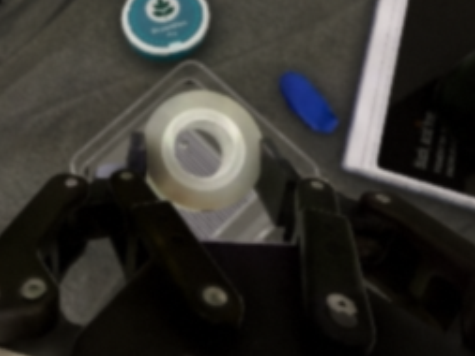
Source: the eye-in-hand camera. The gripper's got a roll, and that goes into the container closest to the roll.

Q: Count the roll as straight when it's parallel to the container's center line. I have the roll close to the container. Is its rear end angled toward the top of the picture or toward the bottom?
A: Bottom
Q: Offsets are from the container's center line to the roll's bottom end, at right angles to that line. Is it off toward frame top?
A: Yes
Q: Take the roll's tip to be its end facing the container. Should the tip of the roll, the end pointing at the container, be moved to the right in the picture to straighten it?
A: Yes
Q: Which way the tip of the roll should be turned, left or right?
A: It should be turned to the right.
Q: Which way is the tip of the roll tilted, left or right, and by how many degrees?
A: Left, 5 degrees
